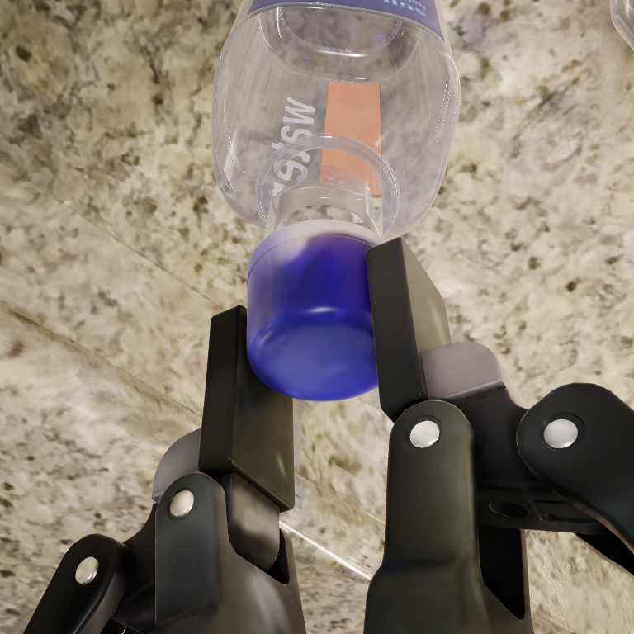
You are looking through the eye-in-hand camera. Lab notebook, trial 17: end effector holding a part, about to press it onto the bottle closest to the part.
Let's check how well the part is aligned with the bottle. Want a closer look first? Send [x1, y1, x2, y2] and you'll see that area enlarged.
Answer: [170, 130, 460, 420]
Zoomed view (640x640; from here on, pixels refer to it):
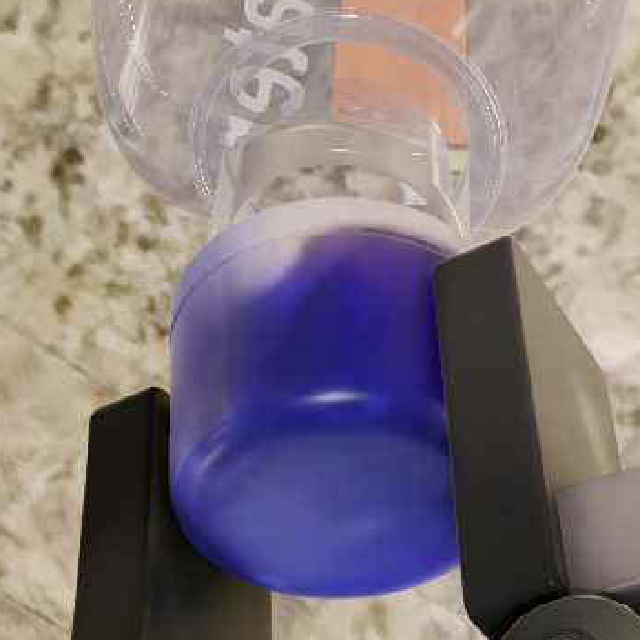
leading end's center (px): x=334, y=317
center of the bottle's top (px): x=338, y=262
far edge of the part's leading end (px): x=324, y=422
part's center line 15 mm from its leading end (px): x=342, y=440
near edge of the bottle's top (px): x=347, y=146
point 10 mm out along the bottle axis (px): x=333, y=326
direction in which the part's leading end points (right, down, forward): [-0.04, -0.76, 0.65]
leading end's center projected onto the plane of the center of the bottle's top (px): x=337, y=287
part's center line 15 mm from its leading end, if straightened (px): x=326, y=421
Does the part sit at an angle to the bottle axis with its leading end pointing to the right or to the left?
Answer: left
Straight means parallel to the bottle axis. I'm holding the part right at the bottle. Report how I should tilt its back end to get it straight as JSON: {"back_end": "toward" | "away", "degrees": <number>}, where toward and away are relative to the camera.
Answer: {"back_end": "toward", "degrees": 9}
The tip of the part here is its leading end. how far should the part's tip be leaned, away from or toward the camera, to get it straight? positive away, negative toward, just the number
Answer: +9°
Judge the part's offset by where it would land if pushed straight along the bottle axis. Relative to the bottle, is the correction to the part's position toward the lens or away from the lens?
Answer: Toward the lens
